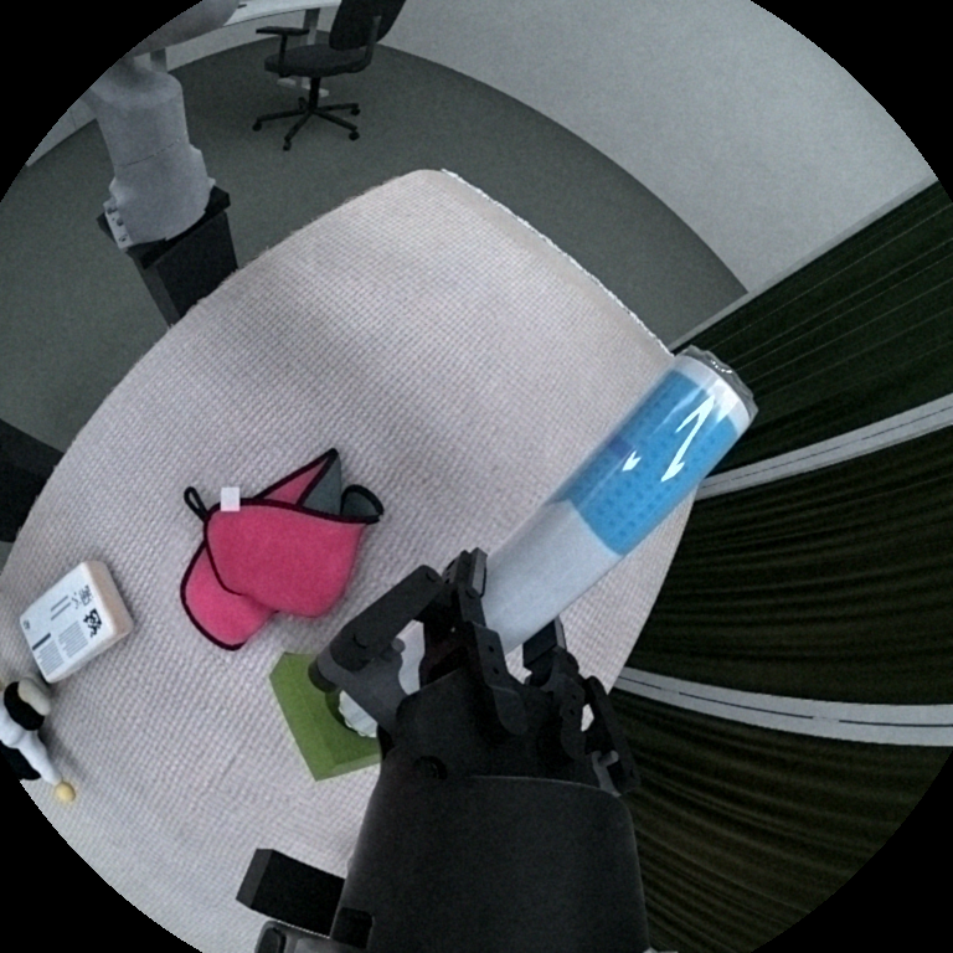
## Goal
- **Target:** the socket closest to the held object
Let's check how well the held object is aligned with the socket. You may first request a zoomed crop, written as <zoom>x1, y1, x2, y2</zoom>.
<zoom>250, 520, 560, 830</zoom>
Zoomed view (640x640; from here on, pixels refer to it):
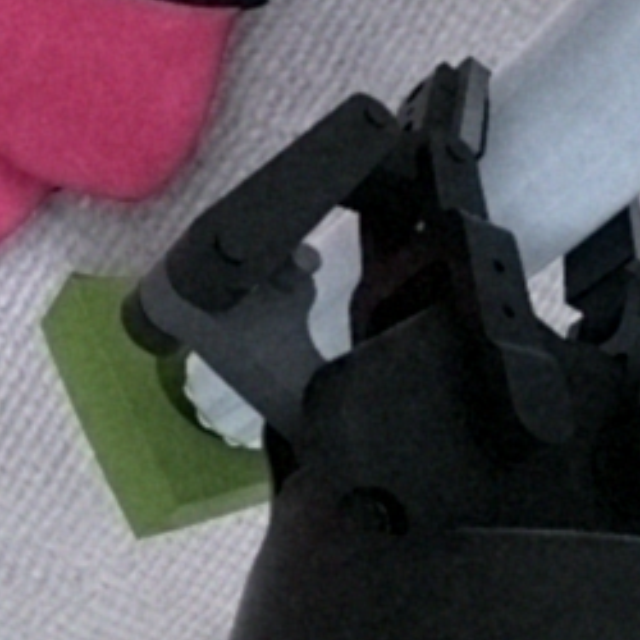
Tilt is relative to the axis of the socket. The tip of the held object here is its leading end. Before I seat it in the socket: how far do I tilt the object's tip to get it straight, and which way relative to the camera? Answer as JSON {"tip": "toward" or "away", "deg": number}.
{"tip": "toward", "deg": 9}
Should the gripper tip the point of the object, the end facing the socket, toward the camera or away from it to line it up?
Toward the camera
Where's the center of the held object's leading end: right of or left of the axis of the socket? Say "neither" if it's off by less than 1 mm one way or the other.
Right
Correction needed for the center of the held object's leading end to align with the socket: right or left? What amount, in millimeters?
Left, 7.9 mm
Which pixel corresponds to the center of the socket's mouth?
(220, 381)
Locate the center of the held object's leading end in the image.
(241, 392)
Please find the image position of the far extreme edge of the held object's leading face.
(274, 359)
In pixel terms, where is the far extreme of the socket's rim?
(253, 350)
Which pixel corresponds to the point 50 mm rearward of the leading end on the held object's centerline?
(316, 337)
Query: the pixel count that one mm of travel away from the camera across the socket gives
1.9
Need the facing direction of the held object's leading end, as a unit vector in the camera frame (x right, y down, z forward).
[-0.64, 0.71, 0.29]
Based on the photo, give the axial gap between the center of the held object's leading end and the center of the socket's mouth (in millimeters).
5.0 mm
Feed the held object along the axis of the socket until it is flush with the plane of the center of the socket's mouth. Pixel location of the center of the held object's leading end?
(234, 398)
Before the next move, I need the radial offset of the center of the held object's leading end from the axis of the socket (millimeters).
8.0 mm
